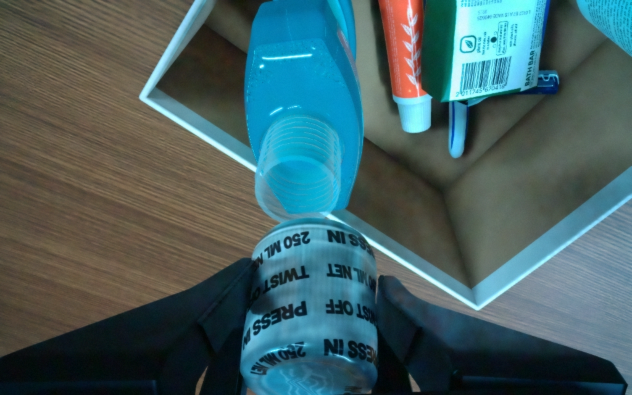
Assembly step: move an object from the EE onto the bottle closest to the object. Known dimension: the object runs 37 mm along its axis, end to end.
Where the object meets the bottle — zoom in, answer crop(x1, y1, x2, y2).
crop(110, 15, 490, 395)
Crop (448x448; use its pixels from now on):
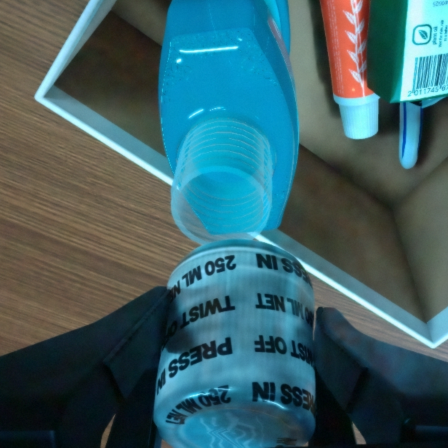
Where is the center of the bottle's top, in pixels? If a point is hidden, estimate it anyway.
(220, 208)
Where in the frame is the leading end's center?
(240, 280)
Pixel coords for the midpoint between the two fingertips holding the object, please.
(237, 331)
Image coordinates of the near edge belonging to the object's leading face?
(245, 235)
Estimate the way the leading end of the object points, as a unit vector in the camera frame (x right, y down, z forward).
[0.03, -0.74, 0.67]
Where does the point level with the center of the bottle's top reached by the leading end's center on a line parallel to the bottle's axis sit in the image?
(242, 244)
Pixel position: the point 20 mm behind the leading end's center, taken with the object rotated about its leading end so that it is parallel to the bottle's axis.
(237, 343)
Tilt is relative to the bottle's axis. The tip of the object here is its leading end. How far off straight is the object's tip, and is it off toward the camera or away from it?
13°, toward the camera
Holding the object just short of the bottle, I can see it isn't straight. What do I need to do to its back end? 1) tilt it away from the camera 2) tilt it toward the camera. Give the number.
2
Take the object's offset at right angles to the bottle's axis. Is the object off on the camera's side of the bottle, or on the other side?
the other side
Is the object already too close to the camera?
No
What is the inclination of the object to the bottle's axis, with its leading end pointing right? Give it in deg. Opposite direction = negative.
-1
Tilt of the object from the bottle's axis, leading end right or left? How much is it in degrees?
left, 1 degree
